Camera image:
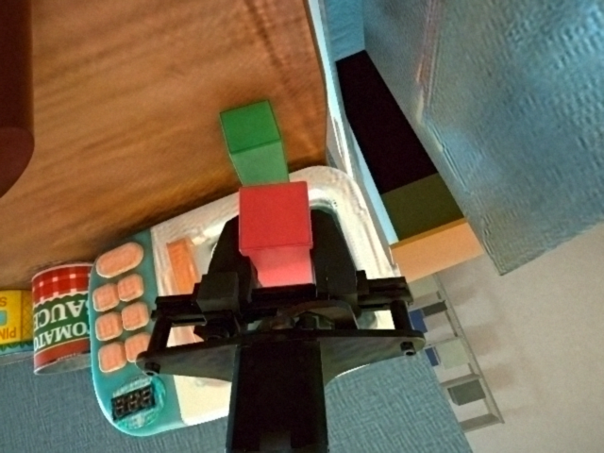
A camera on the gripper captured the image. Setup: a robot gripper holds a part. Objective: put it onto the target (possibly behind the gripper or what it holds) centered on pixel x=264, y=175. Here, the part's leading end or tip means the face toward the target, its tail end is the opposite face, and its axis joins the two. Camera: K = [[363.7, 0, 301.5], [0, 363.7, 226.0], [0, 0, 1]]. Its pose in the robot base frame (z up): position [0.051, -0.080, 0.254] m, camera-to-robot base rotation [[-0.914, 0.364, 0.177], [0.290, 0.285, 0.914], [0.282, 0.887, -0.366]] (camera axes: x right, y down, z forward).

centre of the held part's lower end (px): (280, 212)
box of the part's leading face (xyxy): [238, 179, 312, 237]
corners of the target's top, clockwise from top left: (228, 154), (283, 139), (292, 191), (250, 203)
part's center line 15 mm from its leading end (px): (282, 240)
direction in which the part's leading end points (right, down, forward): [-0.07, -0.91, 0.40]
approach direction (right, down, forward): [-0.28, -0.89, 0.37]
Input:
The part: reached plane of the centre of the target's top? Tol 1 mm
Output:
no
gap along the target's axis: 39 mm
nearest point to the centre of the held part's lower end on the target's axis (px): (281, 232)
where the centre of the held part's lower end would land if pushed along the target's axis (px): (262, 151)
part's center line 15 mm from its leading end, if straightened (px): (288, 239)
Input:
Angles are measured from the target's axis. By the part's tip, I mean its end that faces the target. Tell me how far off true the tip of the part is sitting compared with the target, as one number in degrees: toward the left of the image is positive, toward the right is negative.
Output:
-12°
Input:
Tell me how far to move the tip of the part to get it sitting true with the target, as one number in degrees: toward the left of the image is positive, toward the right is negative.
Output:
12°
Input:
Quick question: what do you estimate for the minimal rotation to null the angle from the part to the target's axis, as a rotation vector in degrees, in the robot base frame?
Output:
[-5, -11, 0]
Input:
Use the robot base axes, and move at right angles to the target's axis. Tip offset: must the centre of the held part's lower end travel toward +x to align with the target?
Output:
yes
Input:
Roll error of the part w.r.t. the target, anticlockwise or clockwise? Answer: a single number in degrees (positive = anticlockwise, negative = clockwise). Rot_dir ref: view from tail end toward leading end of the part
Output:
0
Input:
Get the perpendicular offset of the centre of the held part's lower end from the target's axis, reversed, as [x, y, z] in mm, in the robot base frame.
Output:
[8.7, 23.9, 0.0]
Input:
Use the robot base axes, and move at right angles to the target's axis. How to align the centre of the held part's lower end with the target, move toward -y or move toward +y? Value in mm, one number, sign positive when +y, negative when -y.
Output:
24
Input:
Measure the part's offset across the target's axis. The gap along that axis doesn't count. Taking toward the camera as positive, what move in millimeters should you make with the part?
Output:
-25 mm
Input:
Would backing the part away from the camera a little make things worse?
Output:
No
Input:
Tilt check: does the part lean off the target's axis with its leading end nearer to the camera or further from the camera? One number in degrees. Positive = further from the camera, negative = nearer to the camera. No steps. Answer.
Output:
2
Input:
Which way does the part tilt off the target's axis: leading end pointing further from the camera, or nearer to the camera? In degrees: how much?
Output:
2° further
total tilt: 12°
